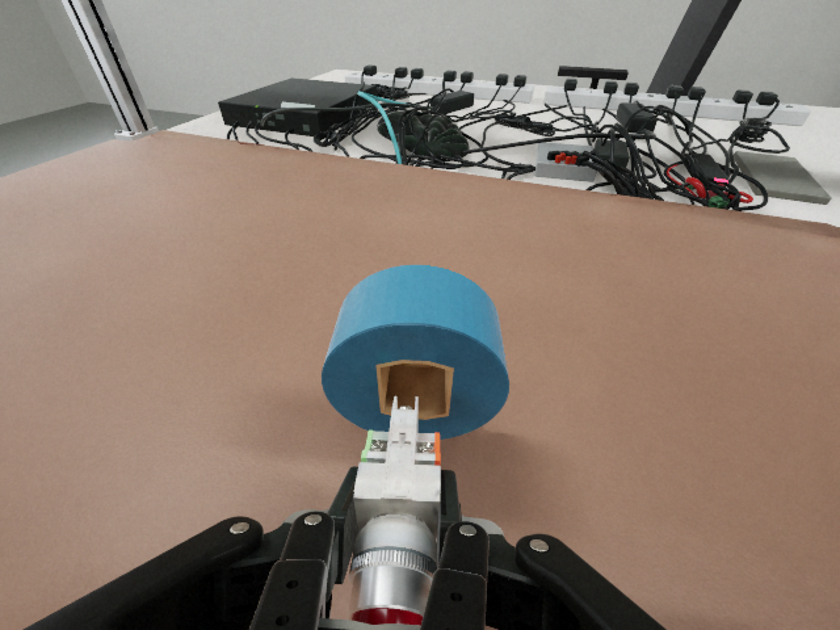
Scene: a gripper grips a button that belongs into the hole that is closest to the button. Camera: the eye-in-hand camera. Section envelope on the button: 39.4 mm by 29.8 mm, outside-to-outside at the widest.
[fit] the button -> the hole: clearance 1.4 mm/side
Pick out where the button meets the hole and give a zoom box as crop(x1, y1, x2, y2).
crop(190, 180, 640, 630)
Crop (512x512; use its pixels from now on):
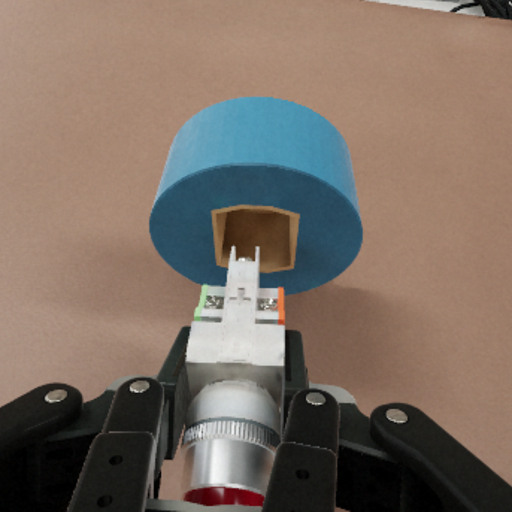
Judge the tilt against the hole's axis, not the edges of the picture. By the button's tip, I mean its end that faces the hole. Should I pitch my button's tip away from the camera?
No.
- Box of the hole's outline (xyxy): [215, 209, 294, 269]
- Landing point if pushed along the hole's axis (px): (248, 240)
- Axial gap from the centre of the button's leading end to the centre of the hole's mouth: 16.5 mm
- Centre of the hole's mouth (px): (255, 241)
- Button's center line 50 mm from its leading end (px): (235, 399)
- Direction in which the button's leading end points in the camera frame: [0.04, -0.58, 0.81]
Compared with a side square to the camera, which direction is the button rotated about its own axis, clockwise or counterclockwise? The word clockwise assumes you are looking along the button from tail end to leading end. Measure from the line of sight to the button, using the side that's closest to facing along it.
Counterclockwise
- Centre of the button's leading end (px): (246, 273)
